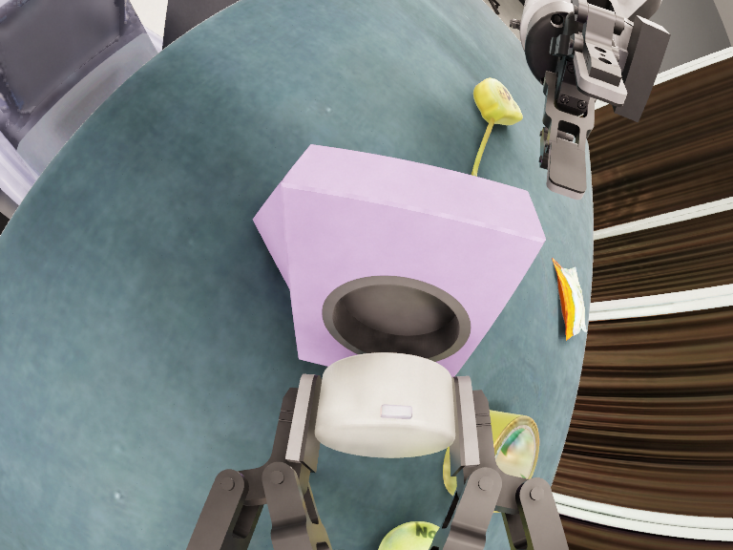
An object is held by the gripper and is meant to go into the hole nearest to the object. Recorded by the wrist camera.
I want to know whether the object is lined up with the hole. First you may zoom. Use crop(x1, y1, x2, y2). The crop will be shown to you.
crop(210, 240, 490, 520)
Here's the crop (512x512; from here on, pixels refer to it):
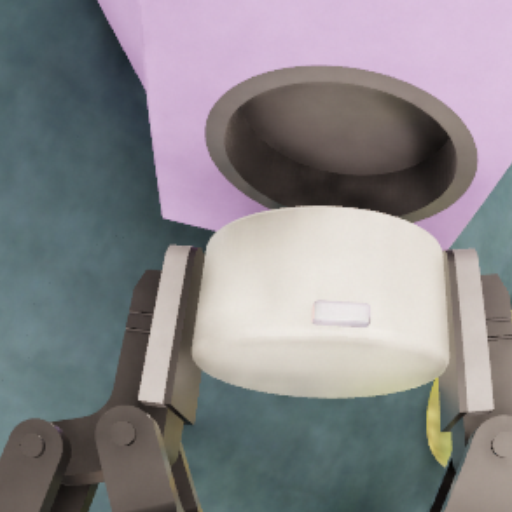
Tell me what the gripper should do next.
Tilt the object's tail end 6.8° left, pivoting on its leading end. Move the object 4 mm to the near side. Then guide it straight in.
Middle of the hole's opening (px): (338, 162)
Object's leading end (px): (324, 263)
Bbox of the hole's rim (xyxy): [223, 81, 457, 220]
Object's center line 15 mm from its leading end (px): (321, 323)
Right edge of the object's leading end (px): (439, 266)
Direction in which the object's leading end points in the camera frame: [0.06, -0.72, 0.69]
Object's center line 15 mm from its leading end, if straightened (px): (313, 322)
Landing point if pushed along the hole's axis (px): (339, 171)
